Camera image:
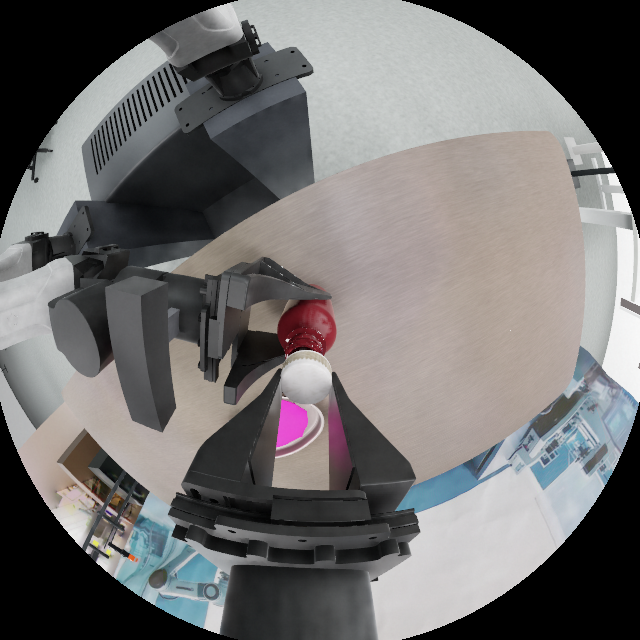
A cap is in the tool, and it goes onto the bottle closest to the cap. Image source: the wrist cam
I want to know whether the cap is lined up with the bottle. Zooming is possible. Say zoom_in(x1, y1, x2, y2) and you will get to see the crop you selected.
zoom_in(240, 320, 350, 430)
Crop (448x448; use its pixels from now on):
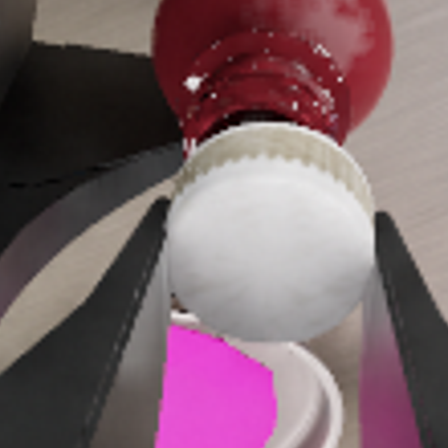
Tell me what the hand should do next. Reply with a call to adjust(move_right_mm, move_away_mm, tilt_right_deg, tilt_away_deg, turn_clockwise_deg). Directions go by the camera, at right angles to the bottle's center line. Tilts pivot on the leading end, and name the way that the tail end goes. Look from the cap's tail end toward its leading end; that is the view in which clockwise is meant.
adjust(-3.1, 4.4, 0, 1, 0)
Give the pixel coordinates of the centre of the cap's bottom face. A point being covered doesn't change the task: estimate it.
(272, 210)
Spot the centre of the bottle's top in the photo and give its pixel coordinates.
(257, 164)
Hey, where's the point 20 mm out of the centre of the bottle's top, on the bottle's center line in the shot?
(249, 230)
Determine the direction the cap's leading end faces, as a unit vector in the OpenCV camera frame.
[0.00, -0.33, 0.94]
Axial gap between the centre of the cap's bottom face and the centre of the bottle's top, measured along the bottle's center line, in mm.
20 mm
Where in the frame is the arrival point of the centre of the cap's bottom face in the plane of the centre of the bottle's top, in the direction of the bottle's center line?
(278, 144)
